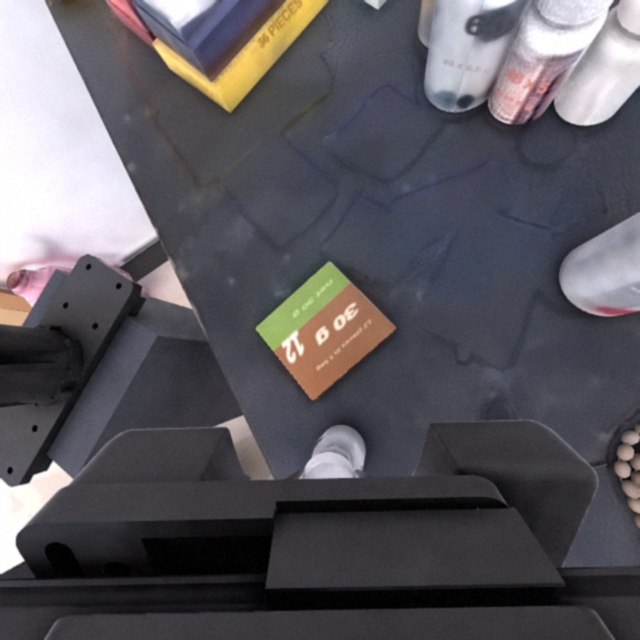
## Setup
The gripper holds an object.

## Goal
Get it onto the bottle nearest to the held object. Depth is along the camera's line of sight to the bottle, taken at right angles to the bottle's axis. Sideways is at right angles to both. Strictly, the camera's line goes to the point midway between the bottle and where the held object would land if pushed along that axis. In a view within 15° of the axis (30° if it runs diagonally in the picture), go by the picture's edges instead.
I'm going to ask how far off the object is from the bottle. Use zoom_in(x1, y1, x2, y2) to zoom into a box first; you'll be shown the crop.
zoom_in(270, 410, 370, 510)
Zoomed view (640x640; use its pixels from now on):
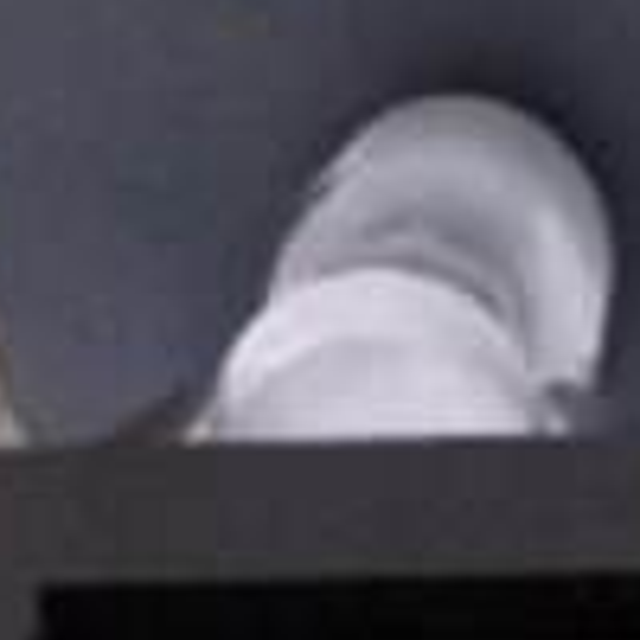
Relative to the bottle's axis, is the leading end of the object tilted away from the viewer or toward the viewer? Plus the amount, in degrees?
toward, 6 degrees
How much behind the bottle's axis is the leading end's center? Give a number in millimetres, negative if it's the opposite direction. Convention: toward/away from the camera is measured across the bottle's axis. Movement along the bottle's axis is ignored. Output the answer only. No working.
-0.3
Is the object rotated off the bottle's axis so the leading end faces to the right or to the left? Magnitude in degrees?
left, 14 degrees
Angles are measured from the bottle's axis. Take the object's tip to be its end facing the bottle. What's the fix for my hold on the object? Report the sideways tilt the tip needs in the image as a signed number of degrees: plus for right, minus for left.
14°
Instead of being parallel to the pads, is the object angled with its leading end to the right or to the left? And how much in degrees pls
Unclear from this view: probably between 34 degrees left and 31 degrees right. I'd look again from closer, or from another side.
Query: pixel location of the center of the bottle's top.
(402, 379)
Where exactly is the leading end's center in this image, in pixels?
(377, 423)
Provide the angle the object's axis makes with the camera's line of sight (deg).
31 degrees
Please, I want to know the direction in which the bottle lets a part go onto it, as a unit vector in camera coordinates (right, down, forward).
[0.19, 0.15, 0.97]
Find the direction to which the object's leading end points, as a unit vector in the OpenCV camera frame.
[0.02, -0.04, 1.00]
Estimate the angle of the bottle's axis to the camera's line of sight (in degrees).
21 degrees
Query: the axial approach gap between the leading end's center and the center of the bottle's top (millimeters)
11.6 mm
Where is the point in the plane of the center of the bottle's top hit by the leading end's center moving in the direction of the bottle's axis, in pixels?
(399, 373)
